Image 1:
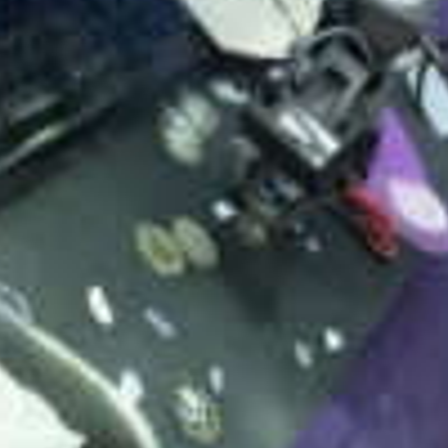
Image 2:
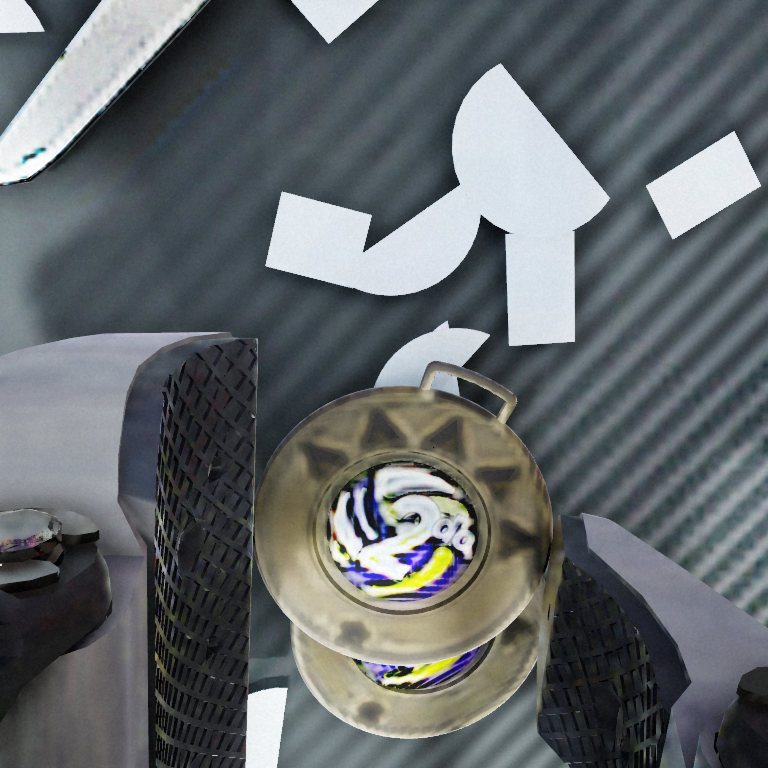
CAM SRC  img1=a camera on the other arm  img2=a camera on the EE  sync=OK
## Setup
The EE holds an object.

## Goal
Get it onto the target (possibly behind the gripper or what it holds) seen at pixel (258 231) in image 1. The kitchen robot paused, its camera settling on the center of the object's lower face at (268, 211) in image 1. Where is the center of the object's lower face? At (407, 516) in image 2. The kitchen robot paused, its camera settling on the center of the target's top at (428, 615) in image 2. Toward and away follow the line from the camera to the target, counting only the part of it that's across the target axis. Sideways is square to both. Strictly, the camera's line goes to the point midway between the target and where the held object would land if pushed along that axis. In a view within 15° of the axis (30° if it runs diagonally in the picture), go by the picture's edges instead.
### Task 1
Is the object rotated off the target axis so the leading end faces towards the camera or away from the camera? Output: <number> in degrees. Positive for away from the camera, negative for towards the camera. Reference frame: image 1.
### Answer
1

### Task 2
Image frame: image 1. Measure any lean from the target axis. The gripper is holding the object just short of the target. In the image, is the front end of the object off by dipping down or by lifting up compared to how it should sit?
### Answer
down

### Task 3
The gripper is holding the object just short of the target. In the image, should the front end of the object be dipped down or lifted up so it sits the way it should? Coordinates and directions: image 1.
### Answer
up

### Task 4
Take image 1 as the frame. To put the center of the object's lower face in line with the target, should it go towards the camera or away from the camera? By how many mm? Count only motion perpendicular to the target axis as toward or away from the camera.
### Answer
towards, 19 mm

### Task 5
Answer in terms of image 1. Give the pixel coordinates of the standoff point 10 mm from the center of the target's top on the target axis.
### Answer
(265, 221)

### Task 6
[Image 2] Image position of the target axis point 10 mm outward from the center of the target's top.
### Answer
(443, 654)

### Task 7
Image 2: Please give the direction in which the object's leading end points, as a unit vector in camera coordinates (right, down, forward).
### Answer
[0.02, -0.25, 0.97]

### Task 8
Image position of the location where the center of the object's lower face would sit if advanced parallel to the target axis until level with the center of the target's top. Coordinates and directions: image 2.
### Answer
(398, 494)

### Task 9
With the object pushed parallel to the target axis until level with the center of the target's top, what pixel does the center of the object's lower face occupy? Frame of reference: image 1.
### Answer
(262, 218)

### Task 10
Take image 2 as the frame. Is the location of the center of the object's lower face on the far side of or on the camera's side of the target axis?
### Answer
camera's side

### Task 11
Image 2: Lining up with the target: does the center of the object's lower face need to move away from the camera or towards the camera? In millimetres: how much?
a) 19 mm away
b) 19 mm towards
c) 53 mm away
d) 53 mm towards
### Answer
a
